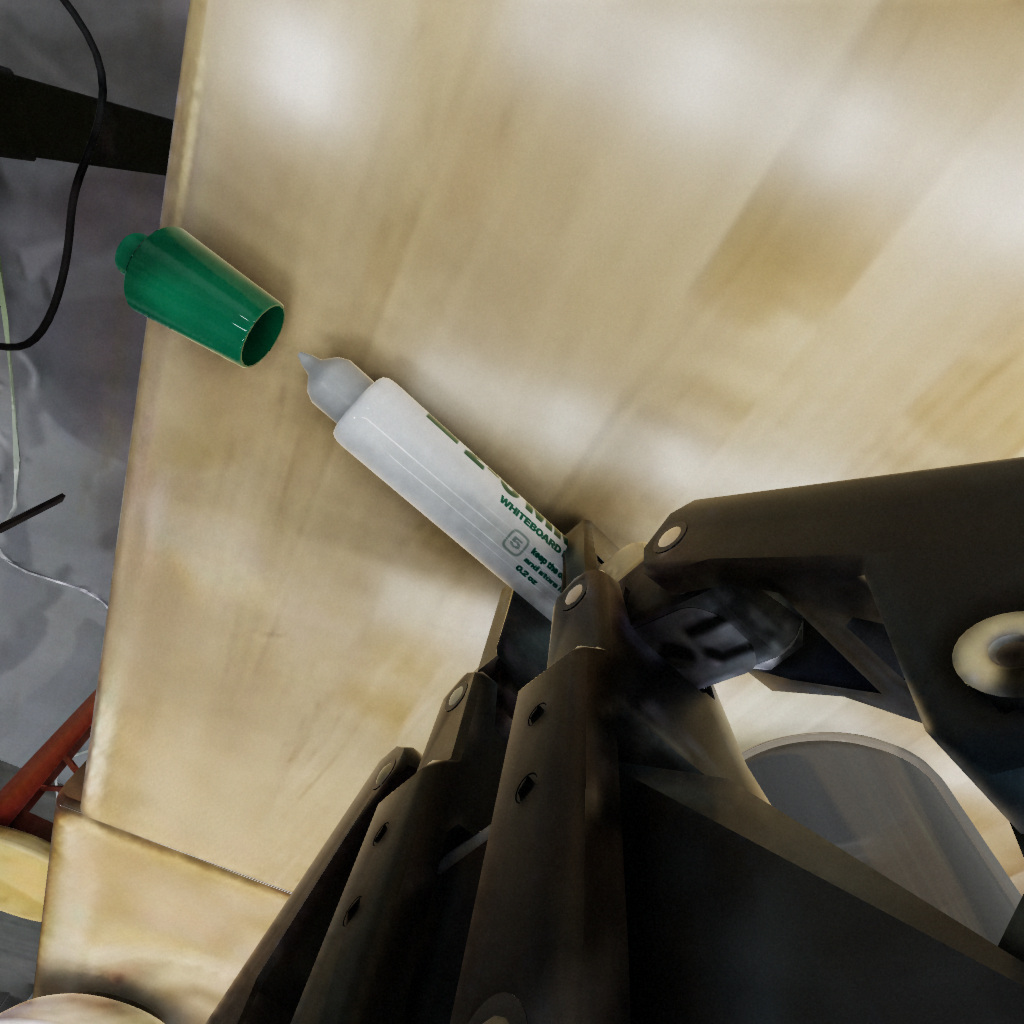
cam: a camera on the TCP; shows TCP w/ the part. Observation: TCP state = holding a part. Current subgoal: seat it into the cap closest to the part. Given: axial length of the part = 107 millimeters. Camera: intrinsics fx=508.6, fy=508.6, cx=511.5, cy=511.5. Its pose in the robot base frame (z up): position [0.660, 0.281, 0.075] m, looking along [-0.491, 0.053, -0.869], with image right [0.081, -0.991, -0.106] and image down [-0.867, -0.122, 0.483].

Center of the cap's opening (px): [263, 336]
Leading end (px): [299, 353]
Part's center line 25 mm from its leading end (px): [394, 436]
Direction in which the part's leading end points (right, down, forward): [-0.72, -0.64, -0.25]
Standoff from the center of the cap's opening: 7.3 mm
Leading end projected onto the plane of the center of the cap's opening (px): [266, 332]
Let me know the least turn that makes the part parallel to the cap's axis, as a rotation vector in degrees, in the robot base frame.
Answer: [1, -1, 10]
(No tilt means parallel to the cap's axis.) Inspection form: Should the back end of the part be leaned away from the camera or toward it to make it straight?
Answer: The back end should be leaned 3° toward the camera.
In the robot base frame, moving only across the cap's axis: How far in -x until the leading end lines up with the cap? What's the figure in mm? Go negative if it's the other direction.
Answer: 0.7
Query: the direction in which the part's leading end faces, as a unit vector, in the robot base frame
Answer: [0.62, 0.78, -0.02]
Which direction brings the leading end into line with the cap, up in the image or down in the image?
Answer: Down
